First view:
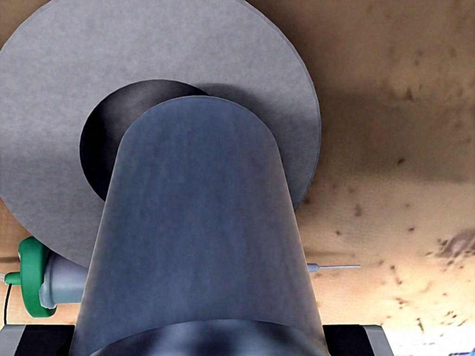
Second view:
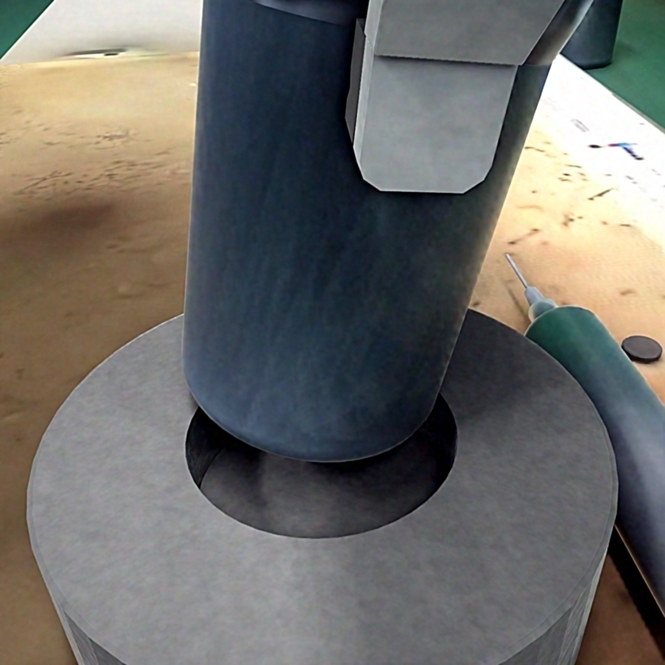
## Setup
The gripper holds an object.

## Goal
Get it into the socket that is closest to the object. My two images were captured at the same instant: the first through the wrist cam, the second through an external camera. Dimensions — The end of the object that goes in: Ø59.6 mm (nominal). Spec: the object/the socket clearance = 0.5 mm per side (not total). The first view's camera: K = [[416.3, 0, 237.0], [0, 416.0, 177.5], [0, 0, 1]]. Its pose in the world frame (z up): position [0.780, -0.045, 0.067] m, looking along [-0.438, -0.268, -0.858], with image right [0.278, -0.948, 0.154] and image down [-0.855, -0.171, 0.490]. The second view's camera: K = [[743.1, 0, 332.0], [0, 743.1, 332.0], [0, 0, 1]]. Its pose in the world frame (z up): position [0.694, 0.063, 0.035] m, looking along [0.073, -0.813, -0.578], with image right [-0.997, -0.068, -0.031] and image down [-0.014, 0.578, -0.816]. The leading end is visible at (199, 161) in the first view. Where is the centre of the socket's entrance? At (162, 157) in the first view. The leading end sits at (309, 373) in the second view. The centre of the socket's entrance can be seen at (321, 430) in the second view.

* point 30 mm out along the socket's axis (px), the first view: (162, 198)
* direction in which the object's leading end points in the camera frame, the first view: [-0.07, -0.65, 0.76]
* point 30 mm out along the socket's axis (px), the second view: (315, 319)
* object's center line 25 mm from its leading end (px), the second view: (327, 285)
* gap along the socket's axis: 5.6 mm
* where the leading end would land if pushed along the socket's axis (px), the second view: (310, 391)
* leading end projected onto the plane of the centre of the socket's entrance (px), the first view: (198, 155)
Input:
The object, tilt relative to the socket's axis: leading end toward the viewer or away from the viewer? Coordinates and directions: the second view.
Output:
away
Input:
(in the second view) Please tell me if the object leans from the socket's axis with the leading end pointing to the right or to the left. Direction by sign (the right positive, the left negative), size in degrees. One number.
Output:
-11
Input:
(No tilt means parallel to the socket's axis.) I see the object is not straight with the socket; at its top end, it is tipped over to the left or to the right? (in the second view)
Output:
It is tipped to the right.
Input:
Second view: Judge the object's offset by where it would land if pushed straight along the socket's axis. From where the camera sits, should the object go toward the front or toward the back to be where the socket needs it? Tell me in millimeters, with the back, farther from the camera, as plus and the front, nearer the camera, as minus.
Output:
-13.7 mm
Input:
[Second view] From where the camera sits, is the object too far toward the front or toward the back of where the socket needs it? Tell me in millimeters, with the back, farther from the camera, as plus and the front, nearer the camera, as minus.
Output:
+13.7 mm
